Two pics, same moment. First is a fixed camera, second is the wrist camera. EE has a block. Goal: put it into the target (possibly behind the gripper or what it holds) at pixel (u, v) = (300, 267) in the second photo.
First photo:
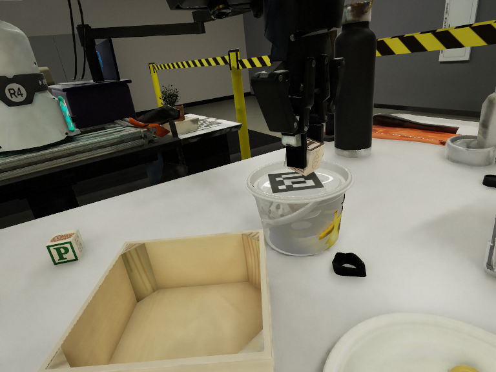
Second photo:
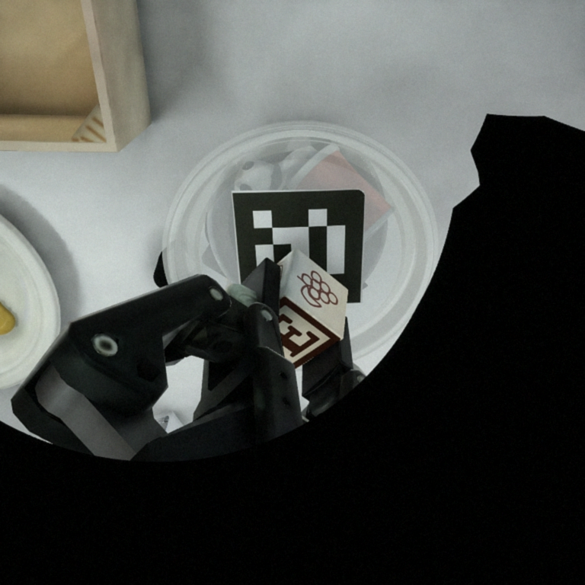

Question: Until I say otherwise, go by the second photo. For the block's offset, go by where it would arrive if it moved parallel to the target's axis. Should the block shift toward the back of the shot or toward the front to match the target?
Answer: Toward the front

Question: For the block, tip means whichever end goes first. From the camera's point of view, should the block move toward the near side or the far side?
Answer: Toward the near side.

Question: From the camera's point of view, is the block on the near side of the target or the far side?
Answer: The far side.

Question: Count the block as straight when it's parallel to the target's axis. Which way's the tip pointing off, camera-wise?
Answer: Toward the camera.

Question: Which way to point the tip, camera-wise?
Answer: Away from the camera.

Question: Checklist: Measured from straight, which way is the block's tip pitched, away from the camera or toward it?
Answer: The tip is pitched 10° toward the camera.

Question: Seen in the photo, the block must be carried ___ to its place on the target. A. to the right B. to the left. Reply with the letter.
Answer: A

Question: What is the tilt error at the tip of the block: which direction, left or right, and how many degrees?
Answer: Right, 10°

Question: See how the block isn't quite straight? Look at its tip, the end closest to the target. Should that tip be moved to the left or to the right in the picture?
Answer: Left
